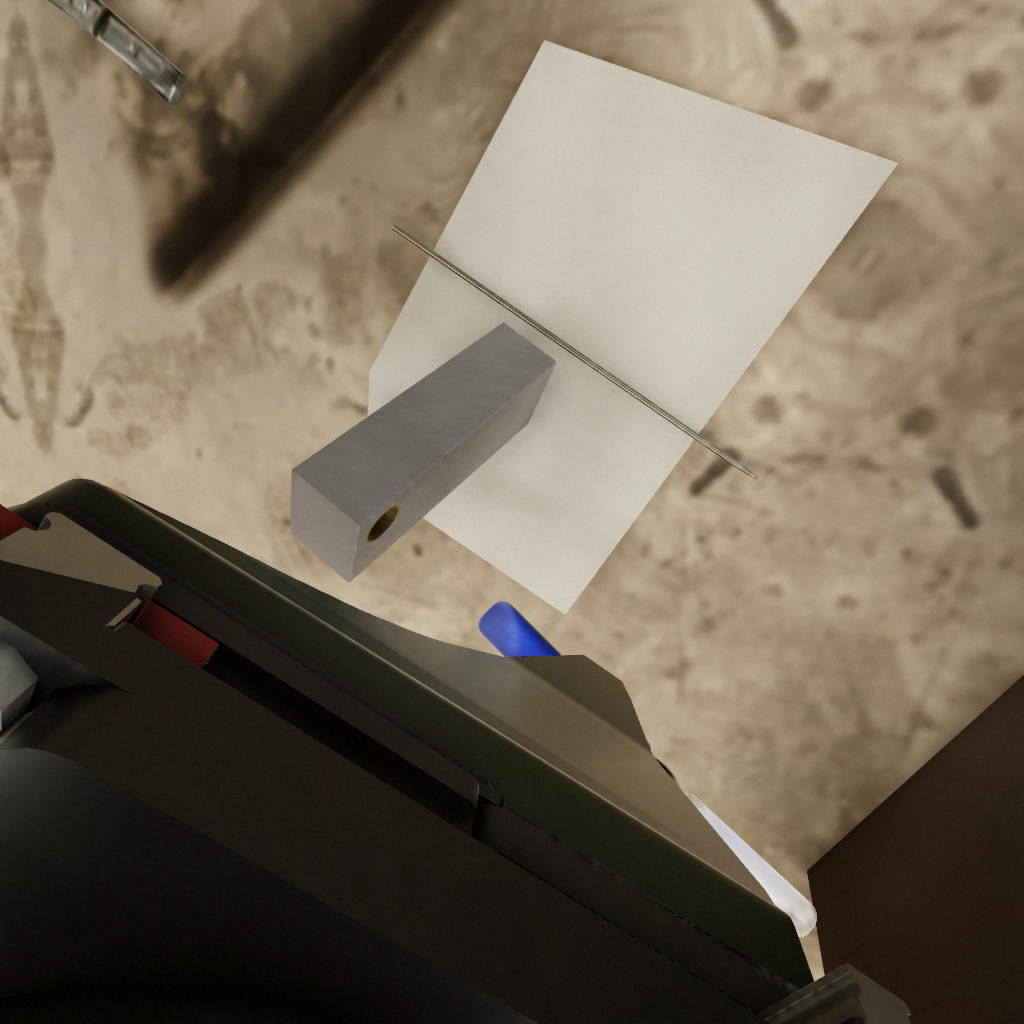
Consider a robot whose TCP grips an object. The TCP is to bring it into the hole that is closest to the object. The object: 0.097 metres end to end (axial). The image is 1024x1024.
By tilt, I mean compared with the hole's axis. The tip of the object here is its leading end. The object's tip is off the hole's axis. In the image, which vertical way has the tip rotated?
Up
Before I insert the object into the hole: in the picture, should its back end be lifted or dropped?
Lifted
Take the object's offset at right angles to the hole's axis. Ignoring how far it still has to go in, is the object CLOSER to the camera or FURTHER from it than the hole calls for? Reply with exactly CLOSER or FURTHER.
CLOSER
